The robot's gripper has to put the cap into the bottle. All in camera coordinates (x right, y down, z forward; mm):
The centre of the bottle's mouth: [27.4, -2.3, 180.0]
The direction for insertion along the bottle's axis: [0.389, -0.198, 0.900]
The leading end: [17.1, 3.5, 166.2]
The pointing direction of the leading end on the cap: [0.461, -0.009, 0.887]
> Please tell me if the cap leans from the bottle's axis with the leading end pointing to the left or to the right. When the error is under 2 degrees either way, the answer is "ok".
right

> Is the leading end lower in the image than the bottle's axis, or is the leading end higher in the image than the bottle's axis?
lower

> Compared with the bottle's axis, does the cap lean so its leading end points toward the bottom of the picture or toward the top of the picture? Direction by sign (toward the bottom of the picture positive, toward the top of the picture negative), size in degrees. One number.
10

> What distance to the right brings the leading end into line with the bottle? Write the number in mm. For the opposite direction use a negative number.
3.9
